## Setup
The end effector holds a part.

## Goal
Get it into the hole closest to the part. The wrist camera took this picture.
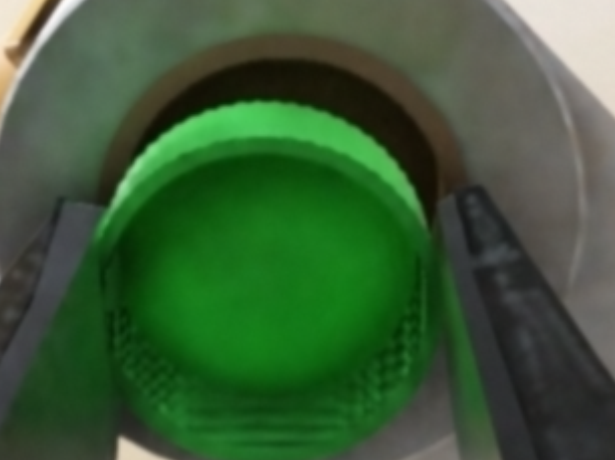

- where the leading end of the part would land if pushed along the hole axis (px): [266, 236]
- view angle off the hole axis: 23°
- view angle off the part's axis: 25°
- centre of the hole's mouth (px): [283, 214]
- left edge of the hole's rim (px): [120, 212]
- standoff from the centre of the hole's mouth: 3.3 mm
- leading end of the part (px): [265, 250]
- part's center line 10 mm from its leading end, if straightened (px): [264, 294]
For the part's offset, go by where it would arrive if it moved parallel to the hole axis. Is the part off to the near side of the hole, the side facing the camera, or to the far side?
far
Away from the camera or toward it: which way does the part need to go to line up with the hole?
toward
